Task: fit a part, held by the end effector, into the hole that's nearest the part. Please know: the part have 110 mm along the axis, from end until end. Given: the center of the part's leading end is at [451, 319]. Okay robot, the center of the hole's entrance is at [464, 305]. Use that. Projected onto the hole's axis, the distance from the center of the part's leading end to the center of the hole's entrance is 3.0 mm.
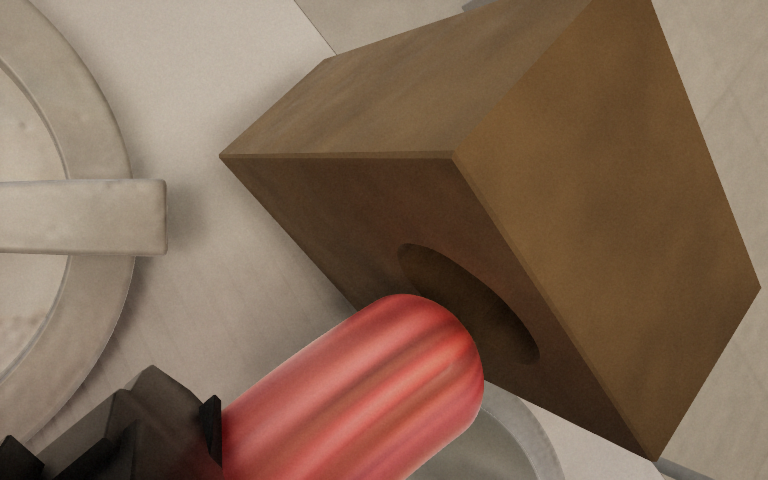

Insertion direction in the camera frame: [0.64, -0.71, 0.30]
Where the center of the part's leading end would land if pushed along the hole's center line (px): [462, 306]
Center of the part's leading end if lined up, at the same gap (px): [454, 318]
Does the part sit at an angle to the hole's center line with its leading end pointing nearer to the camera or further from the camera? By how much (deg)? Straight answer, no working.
3° further
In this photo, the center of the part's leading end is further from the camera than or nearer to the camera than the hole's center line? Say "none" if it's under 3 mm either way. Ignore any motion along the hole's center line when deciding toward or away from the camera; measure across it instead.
none
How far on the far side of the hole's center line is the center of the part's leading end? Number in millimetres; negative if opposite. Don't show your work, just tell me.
1.6
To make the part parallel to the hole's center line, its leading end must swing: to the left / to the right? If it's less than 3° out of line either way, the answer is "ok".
Left
